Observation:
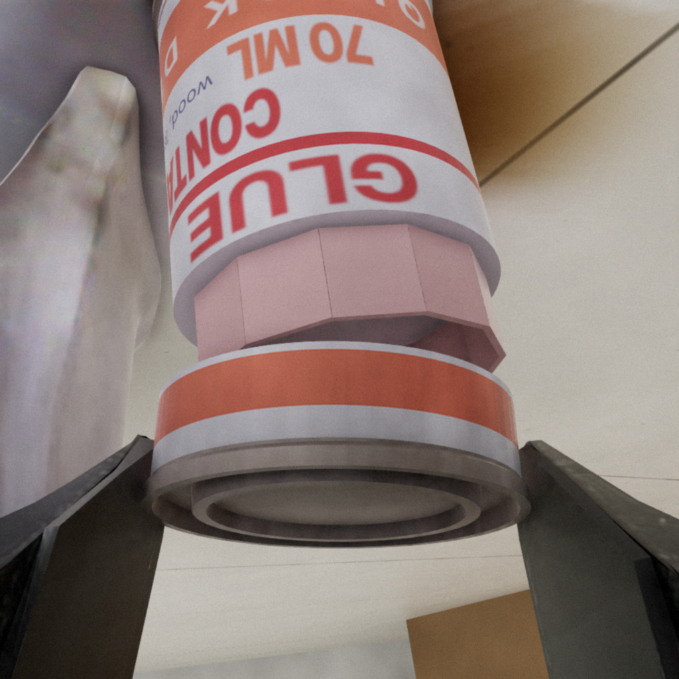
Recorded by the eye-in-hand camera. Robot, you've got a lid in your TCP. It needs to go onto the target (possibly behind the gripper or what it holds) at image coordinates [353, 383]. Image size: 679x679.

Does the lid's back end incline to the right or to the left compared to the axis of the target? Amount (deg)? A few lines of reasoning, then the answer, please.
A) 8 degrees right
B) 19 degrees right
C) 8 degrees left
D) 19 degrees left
Leading end at [337, 413]
20 mm back along its center line: [337, 516]
If it were straight, that would be at [352, 515]
The difference has a component of 15.6 px to the left
At about 5.42 px/mm, that's 15.6 / 5.42 = 2.9 mm
Its back end leans asin(2.9 / 20) = 8° that way, so its leading end points to the right
Answer: C
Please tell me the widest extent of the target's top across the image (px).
308
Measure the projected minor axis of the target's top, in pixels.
113
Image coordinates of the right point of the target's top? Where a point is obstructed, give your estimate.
[504, 359]
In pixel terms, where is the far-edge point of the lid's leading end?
[346, 461]
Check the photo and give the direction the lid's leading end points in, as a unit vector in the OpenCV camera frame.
[0.00, -0.91, 0.42]
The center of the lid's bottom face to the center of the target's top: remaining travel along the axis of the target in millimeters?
5.7 mm
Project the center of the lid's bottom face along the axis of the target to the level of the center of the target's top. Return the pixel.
[333, 386]
